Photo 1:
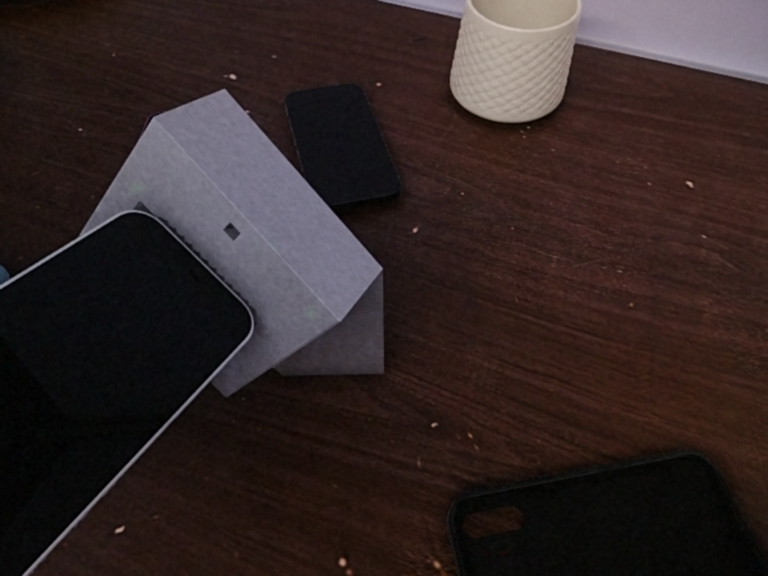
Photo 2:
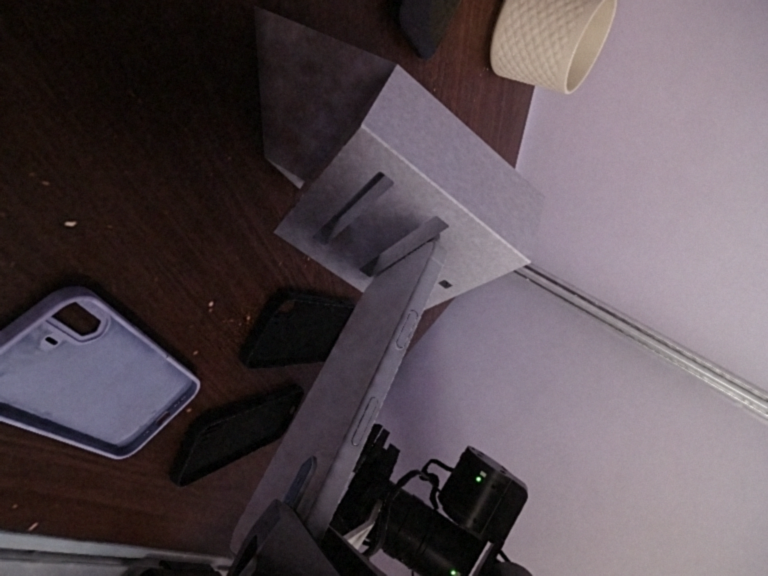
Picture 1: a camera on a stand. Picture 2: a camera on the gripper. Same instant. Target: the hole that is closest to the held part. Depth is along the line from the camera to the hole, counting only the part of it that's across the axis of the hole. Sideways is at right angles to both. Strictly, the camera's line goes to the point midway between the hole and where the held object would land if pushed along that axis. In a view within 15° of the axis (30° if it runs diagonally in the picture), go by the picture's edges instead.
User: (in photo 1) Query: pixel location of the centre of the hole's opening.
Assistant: (196, 268)

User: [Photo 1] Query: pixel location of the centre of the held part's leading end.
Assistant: (201, 266)

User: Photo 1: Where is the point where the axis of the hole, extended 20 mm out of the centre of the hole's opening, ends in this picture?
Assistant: (164, 292)

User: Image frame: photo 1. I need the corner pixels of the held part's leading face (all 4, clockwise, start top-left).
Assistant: (153, 211), (254, 310), (246, 317), (147, 221)

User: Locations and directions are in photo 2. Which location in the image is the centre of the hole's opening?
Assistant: (398, 250)

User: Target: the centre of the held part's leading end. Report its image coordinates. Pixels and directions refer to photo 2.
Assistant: (406, 263)

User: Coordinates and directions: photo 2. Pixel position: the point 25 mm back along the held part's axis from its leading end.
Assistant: (388, 300)

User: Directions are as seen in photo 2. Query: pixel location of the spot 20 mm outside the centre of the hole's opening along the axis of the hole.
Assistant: (386, 280)

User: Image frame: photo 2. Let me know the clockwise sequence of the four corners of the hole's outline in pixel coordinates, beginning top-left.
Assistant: (358, 269), (436, 215), (450, 226), (370, 277)

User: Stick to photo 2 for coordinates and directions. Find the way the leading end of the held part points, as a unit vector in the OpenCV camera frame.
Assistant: [0.39, -0.76, 0.52]

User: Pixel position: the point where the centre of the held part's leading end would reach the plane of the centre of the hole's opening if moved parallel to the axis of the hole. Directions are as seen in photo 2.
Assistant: (408, 259)

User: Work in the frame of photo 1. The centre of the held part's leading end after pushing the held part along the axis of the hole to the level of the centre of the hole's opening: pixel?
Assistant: (205, 263)

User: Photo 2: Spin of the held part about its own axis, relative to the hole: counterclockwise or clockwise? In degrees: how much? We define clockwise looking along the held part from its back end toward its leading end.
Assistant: Counterclockwise, 2 degrees

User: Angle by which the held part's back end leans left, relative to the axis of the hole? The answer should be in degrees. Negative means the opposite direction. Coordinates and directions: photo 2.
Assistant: 4

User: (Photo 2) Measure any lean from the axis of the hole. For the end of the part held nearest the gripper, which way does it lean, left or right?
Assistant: left

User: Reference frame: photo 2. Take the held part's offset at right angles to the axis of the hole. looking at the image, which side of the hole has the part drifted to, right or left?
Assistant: right

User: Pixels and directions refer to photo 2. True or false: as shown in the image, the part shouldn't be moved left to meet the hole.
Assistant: False

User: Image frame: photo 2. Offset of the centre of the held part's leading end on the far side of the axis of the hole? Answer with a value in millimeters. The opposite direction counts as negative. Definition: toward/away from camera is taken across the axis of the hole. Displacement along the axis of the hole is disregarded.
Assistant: 4

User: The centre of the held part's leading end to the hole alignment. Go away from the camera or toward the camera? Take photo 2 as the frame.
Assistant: Toward

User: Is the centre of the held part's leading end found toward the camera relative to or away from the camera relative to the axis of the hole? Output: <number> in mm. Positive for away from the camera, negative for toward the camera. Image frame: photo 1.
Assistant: -7

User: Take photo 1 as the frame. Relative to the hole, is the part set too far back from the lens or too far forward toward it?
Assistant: Too far forward toward the lens, 7 mm.
